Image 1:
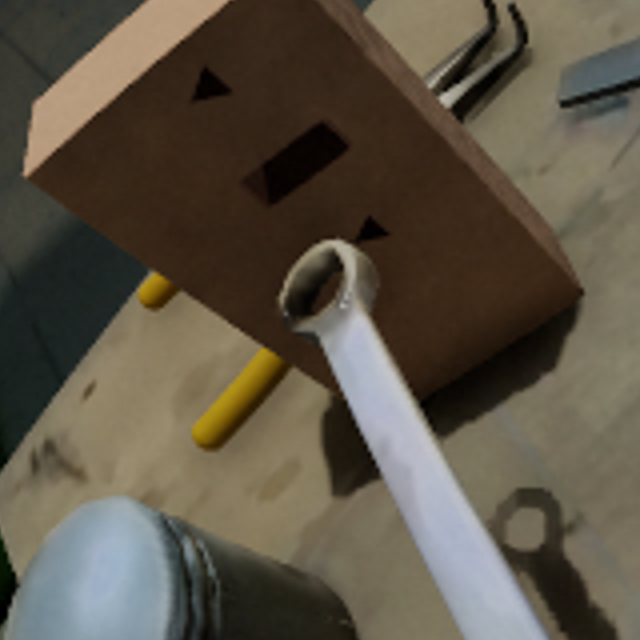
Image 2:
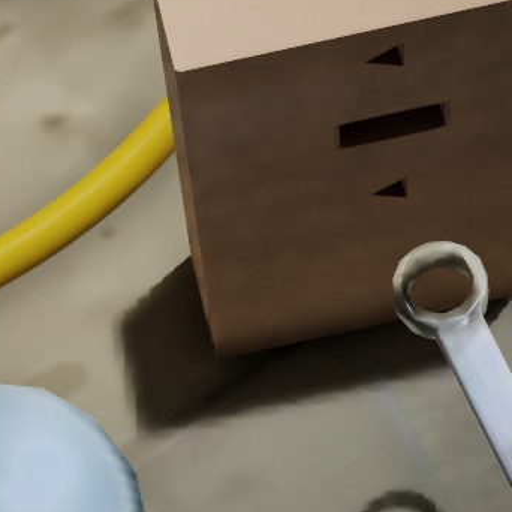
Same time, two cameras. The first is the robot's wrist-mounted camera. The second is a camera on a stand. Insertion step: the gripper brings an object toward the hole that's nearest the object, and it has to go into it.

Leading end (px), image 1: (313, 263)
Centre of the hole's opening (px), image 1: (295, 164)
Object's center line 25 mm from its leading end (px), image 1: (361, 360)
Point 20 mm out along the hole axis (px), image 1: (312, 235)
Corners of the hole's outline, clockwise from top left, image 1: (241, 181), (322, 120), (351, 148), (271, 206)
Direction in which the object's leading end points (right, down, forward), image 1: [-0.38, -0.54, 0.75]
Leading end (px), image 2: (421, 252)
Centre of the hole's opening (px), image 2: (392, 125)
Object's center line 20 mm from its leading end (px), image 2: (469, 344)
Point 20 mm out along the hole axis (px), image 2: (419, 221)
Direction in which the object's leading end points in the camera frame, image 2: [-0.35, -0.79, 0.51]
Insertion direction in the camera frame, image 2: [-0.18, -0.85, 0.49]
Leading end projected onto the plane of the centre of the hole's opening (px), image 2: (386, 127)
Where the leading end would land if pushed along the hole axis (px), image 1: (292, 168)
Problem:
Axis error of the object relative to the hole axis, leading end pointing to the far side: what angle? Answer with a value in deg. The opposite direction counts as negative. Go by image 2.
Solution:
0
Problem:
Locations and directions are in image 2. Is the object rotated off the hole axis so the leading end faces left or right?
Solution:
Left
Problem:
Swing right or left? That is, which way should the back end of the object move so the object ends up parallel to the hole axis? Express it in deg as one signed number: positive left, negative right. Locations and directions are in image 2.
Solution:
10
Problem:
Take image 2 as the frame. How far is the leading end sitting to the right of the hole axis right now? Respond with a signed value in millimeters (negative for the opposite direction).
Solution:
-1
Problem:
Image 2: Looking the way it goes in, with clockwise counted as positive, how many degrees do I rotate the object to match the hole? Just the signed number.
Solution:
+4
